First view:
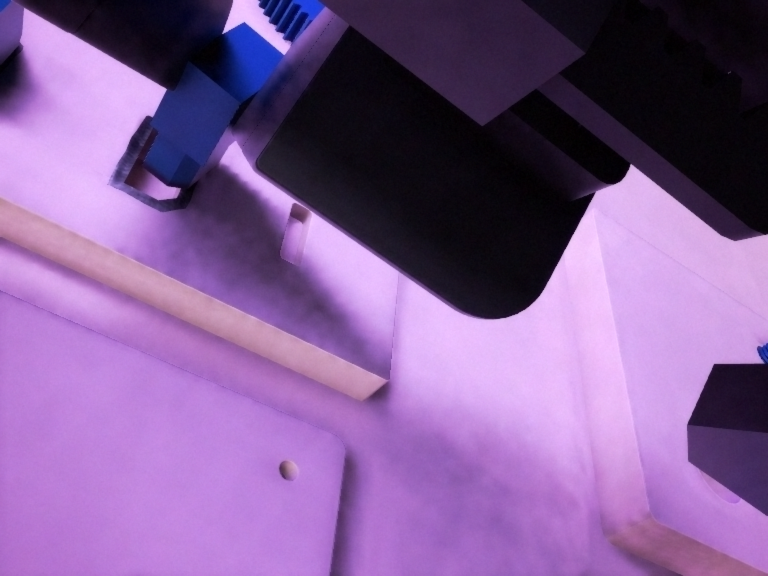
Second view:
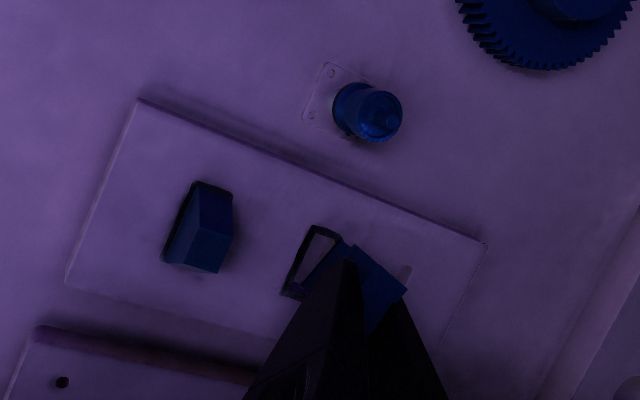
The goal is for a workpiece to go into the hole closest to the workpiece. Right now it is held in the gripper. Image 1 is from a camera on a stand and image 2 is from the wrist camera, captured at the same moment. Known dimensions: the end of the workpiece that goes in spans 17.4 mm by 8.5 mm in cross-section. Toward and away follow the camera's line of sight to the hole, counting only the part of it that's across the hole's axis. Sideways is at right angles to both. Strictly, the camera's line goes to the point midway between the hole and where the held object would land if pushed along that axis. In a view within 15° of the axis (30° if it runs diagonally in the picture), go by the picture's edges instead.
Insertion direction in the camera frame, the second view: [-0.35, -0.29, 0.89]
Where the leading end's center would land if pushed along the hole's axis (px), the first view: (180, 170)
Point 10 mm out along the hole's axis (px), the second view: (328, 280)

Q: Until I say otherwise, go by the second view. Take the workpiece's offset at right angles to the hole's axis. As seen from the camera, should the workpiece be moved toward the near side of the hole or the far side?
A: near

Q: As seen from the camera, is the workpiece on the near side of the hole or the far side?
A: far

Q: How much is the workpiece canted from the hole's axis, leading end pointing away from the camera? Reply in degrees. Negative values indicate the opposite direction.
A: 1

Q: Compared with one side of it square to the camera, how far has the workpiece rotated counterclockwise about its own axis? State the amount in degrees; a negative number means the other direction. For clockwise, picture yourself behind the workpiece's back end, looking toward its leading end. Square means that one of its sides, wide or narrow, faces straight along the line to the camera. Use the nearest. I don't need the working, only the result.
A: 7
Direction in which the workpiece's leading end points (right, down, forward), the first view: [-0.55, 0.56, 0.62]

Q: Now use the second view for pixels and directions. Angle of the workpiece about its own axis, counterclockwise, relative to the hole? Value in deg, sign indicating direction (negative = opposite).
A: -17

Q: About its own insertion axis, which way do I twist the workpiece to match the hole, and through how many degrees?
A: Counterclockwise, through 17 degrees.
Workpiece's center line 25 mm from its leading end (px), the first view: (241, 62)
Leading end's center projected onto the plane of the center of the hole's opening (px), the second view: (326, 266)
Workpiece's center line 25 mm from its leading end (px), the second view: (366, 308)
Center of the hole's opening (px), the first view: (163, 165)
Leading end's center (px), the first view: (185, 161)
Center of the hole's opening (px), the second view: (315, 266)
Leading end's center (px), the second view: (330, 269)
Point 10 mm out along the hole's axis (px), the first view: (183, 129)

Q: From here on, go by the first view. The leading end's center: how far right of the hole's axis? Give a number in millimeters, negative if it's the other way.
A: 3.1

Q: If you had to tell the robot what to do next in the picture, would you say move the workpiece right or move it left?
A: I'd say move it left.
